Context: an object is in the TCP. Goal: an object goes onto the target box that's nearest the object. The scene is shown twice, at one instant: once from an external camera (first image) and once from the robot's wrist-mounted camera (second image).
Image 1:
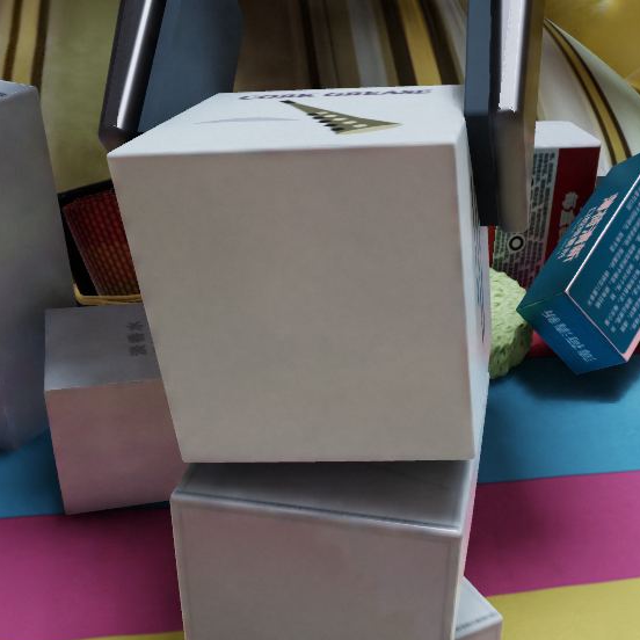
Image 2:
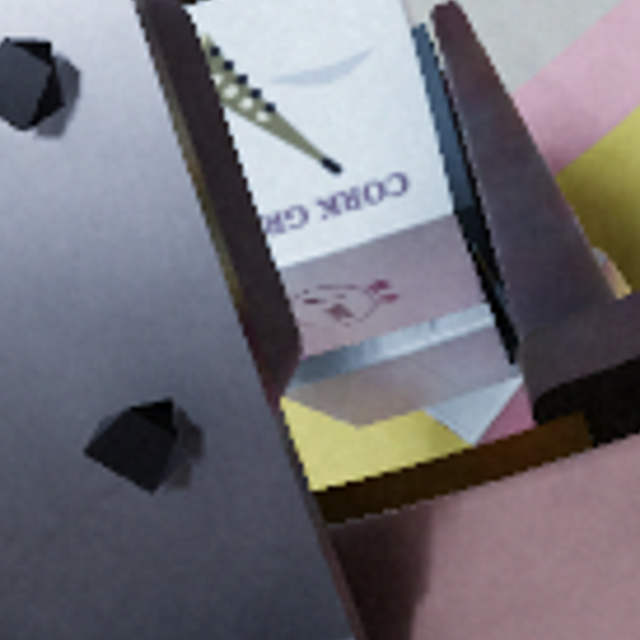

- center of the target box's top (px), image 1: (349, 424)
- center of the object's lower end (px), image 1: (353, 393)
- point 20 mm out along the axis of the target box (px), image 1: (351, 303)
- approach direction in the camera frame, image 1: [-0.09, 0.83, 0.55]
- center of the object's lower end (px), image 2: (347, 218)
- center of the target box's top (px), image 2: (362, 224)
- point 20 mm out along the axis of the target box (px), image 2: (308, 180)
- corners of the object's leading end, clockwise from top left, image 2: (205, 145), (437, 68), (509, 296), (247, 373)
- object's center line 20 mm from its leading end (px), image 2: (311, 170)
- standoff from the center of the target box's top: 5.2 mm
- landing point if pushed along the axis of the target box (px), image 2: (360, 229)
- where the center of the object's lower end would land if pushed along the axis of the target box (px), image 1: (353, 422)

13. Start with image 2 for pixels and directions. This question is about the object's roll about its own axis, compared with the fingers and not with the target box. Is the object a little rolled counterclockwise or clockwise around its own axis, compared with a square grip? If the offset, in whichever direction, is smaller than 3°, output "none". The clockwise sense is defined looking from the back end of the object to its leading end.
none

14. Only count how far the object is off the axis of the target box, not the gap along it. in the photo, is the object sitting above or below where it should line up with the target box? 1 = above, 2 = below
2

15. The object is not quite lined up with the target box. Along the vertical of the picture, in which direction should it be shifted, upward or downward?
Upward

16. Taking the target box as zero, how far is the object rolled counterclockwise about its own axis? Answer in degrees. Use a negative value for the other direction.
1

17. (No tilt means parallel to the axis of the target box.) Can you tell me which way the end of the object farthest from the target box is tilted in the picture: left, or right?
Right

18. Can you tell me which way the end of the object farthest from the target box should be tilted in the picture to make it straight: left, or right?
Left

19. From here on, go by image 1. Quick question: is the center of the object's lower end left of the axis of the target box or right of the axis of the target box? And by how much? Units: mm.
0.5 mm right

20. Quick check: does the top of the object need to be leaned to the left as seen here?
No.

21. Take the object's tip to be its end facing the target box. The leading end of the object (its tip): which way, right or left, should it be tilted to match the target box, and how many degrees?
Left, 8°
